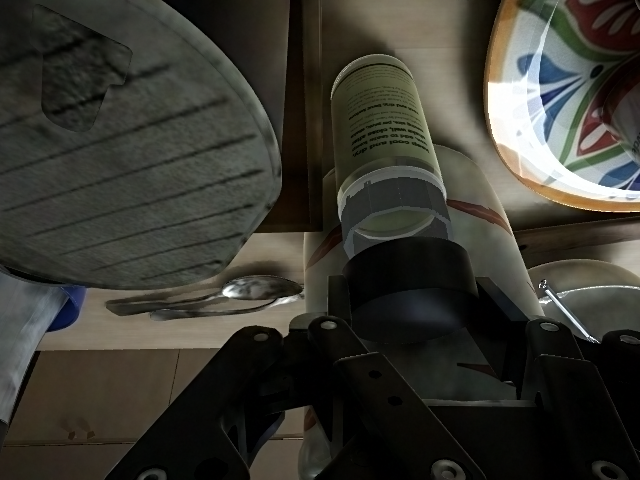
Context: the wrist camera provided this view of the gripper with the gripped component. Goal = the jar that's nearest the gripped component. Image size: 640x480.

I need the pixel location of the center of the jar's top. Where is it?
(398, 243)

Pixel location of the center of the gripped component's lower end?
(404, 272)

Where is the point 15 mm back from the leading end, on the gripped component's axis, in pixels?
(410, 307)

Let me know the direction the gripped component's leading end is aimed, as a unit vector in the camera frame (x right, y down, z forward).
[-0.03, -0.82, 0.57]

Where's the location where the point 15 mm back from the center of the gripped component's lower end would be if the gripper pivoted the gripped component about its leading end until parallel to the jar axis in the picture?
(410, 306)

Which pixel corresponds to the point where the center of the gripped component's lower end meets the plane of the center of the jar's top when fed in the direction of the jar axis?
(399, 247)

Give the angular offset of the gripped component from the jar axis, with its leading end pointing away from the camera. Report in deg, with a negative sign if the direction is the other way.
-4

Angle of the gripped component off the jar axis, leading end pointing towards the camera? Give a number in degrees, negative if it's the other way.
4
